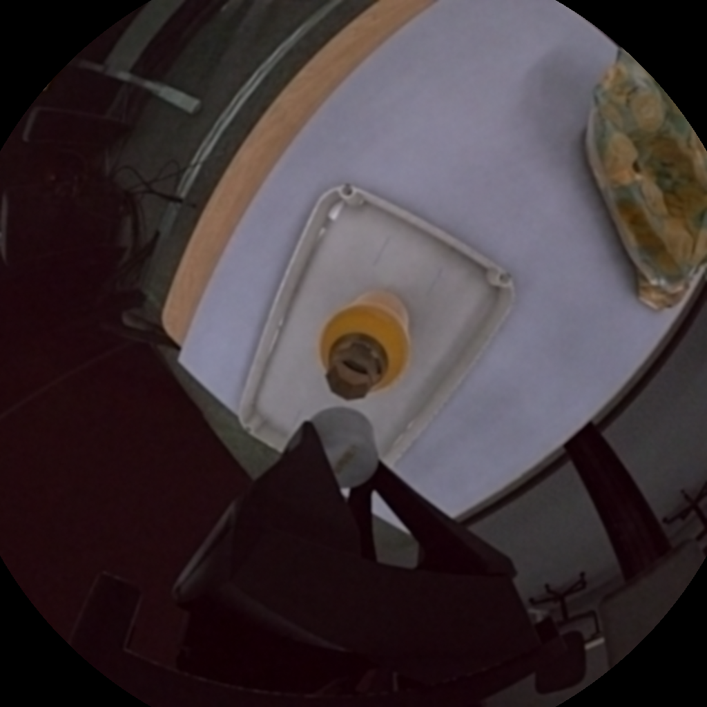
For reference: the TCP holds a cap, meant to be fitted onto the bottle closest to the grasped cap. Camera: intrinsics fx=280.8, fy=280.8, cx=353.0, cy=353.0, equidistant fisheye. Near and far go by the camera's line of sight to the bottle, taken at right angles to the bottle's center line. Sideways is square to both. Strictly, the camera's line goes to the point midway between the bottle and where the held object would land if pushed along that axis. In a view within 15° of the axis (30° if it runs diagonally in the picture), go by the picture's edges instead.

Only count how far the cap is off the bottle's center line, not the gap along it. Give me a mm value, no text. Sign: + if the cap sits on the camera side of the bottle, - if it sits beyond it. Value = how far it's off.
-11

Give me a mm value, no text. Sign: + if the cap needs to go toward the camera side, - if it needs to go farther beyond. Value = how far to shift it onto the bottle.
11

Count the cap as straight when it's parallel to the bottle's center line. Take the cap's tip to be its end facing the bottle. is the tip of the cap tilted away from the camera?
yes

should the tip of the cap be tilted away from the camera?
no

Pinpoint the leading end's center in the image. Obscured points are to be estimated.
(339, 436)

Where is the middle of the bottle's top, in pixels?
(348, 379)

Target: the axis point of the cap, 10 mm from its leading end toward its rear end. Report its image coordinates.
(339, 450)

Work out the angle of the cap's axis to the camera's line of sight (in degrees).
36.5

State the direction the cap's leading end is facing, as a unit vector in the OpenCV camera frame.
[-0.08, -0.34, 0.94]

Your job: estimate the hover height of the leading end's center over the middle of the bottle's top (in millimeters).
30

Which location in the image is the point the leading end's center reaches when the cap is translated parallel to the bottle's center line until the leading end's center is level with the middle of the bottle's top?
(353, 401)
